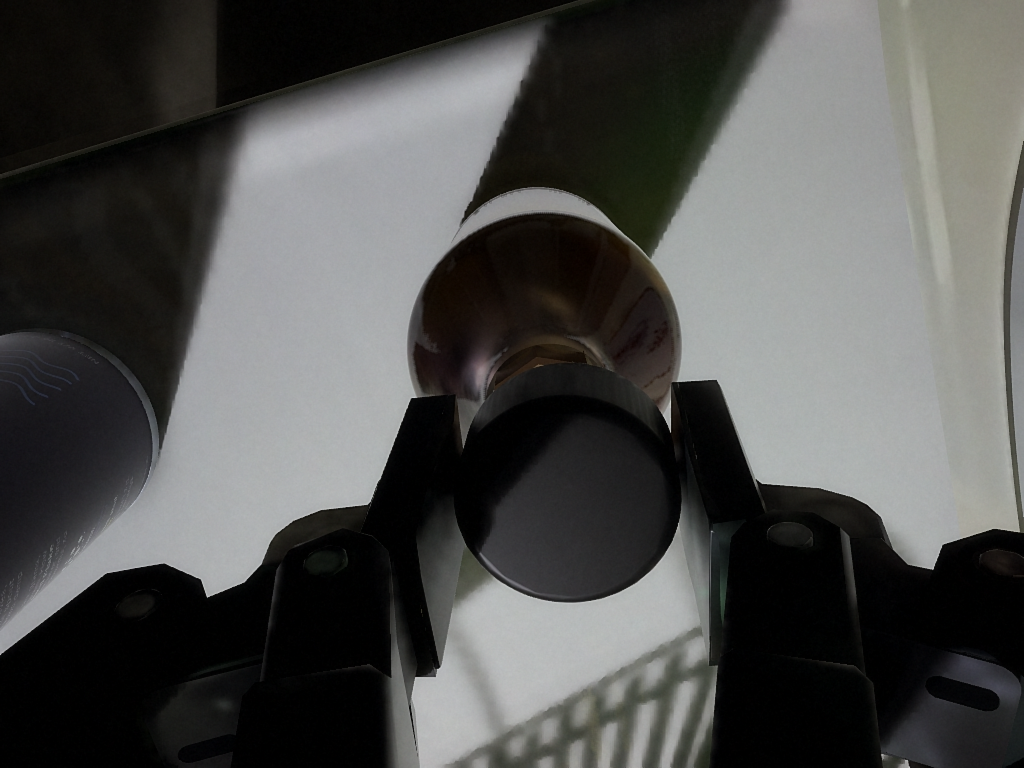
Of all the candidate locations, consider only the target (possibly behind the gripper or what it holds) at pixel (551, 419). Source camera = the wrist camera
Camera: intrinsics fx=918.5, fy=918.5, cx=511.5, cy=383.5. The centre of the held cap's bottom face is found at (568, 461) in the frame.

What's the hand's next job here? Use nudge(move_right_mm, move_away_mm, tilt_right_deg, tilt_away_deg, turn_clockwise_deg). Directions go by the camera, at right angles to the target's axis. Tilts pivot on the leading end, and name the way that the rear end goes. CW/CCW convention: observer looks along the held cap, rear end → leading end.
nudge(-2.0, 6.2, 4, -3, 0)
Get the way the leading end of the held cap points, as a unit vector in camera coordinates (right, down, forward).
[0.08, -0.31, 0.95]
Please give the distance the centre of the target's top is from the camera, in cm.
17.7 cm
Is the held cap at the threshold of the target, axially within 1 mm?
no
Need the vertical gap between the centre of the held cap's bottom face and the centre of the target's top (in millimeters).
41
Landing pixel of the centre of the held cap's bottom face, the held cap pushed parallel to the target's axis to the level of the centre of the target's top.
(558, 387)
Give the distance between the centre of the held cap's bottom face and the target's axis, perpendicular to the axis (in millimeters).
7
